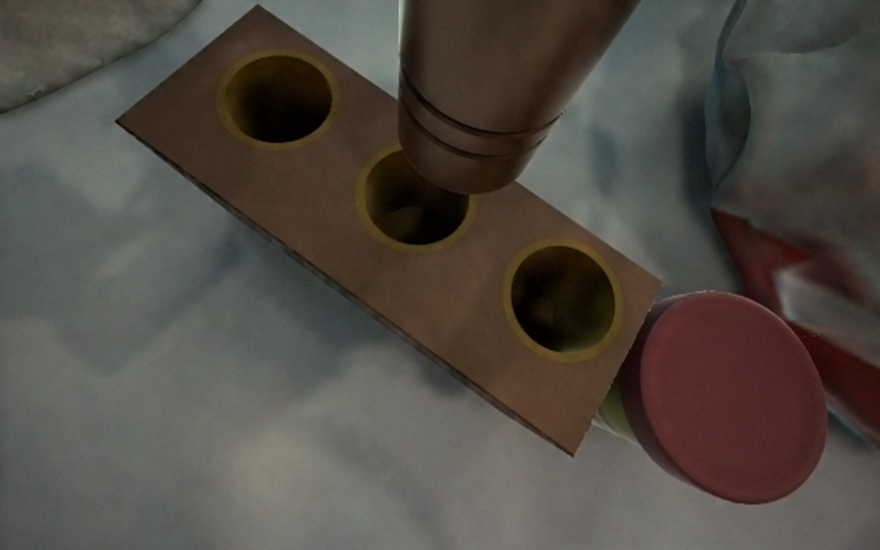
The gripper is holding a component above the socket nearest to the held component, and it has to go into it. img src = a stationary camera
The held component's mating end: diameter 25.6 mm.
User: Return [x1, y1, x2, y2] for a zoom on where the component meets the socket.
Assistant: [310, 20, 600, 310]
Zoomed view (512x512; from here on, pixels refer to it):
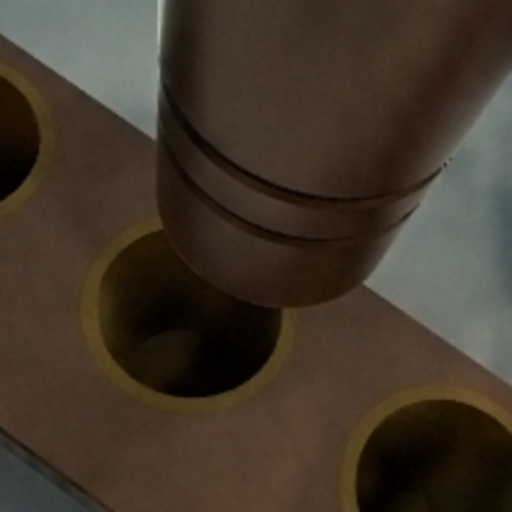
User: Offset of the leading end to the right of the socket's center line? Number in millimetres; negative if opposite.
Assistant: 8.0
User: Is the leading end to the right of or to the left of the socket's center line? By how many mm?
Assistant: 8.0 mm right
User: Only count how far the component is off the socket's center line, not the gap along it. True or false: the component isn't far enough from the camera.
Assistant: False
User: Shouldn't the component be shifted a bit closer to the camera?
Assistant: Yes
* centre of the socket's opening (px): (190, 308)
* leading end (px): (275, 203)
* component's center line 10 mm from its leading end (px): (298, 131)
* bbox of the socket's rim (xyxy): [96, 226, 282, 397]
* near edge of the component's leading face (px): (259, 310)
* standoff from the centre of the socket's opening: 21.7 mm
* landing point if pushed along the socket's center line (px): (249, 300)
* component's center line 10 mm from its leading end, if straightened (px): (295, 132)
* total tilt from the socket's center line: 2°
